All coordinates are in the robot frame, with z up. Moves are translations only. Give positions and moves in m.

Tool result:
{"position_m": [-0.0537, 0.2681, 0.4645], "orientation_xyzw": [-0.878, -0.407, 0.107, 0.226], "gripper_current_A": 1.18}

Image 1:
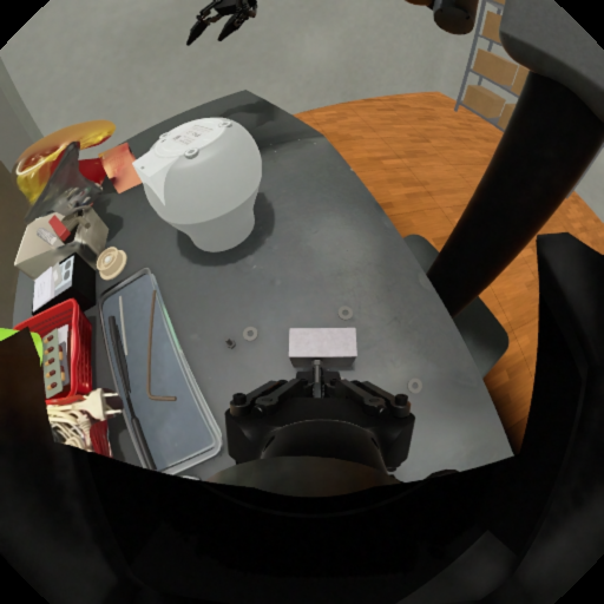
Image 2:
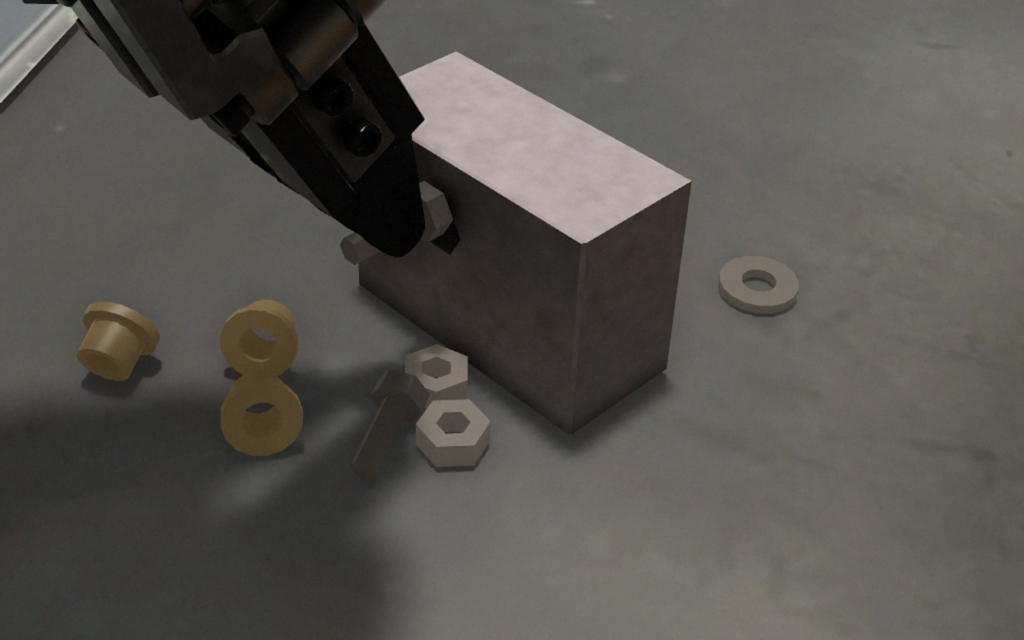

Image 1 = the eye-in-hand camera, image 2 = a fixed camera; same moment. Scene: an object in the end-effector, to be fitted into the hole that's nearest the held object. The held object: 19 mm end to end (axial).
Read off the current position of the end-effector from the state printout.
[-0.0537, 0.2681, 0.4645]
